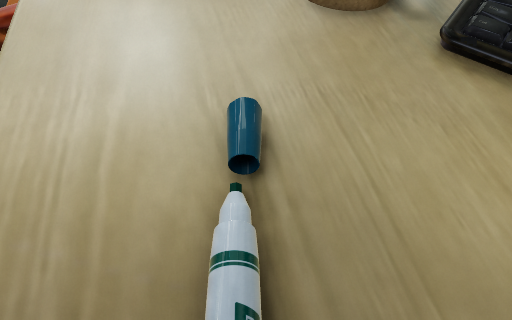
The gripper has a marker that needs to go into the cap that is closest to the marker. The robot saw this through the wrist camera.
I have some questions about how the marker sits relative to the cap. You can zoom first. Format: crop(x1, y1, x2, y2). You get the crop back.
crop(170, 140, 270, 240)
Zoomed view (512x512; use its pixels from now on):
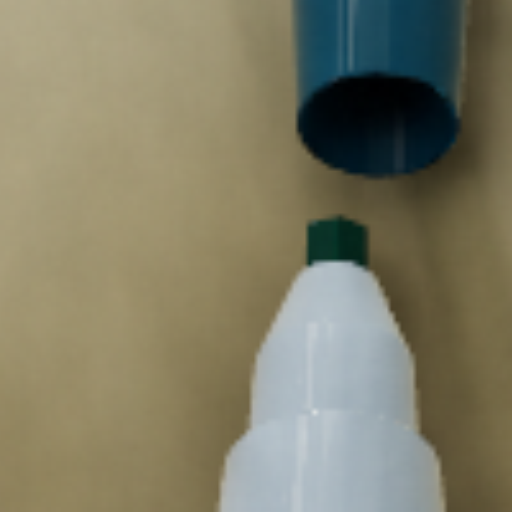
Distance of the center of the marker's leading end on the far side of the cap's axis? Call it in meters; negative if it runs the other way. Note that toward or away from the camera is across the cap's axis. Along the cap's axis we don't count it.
-0.0003
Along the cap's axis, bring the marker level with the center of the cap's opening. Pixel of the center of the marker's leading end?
(333, 123)
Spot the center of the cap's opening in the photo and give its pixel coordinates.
(378, 126)
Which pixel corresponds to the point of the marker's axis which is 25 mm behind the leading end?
(325, 482)
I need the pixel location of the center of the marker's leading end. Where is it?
(331, 218)
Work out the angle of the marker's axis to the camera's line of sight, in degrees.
50 degrees
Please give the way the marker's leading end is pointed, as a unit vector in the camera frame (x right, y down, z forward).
[-0.02, -0.72, 0.69]
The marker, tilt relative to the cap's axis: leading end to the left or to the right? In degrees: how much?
0 degrees
